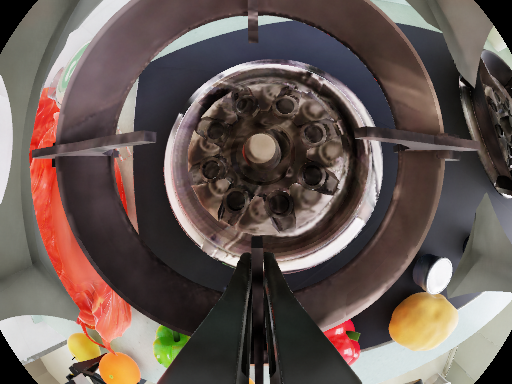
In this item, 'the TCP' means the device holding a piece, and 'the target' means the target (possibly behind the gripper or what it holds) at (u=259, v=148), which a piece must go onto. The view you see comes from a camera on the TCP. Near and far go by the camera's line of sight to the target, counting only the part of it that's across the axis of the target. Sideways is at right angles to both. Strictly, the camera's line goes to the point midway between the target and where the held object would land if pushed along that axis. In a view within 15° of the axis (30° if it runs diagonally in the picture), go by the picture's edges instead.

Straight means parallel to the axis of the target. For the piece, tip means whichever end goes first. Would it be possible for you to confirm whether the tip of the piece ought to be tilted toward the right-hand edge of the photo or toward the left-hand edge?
It ought to be tilted toward the right-hand edge.
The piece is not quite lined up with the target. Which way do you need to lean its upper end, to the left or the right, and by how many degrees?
To the left, 4°
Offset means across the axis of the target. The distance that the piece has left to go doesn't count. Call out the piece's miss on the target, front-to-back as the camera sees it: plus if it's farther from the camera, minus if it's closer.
-9 mm
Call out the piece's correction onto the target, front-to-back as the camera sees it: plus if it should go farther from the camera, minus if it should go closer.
+9 mm
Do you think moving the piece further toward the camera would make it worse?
Yes
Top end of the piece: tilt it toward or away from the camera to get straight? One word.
away
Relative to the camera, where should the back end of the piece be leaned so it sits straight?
Away from the camera
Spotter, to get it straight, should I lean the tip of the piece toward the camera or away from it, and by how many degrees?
Toward the camera, 12°
